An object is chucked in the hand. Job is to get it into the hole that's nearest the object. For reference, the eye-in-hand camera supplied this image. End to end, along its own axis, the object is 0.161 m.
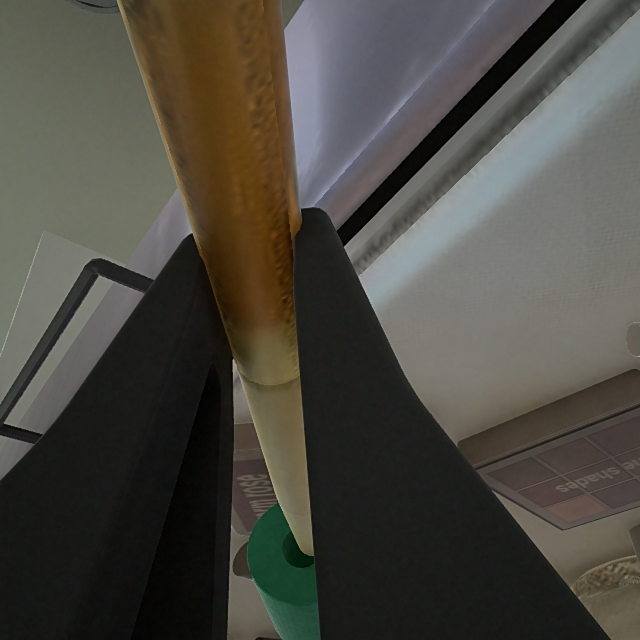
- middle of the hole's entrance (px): (301, 547)
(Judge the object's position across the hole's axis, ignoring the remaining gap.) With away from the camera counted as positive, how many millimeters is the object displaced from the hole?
-7.1 mm
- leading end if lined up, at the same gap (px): (293, 517)
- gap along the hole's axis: 18.2 mm
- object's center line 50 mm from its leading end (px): (289, 448)
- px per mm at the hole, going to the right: 3.9
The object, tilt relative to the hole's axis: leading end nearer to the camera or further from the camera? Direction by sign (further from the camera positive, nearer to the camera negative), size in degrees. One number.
4.5
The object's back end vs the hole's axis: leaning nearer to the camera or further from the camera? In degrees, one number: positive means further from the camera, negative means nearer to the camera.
-4.5
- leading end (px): (313, 541)
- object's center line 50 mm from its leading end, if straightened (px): (287, 428)
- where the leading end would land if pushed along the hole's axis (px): (320, 570)
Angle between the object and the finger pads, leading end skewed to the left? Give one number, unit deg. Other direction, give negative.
-1.3
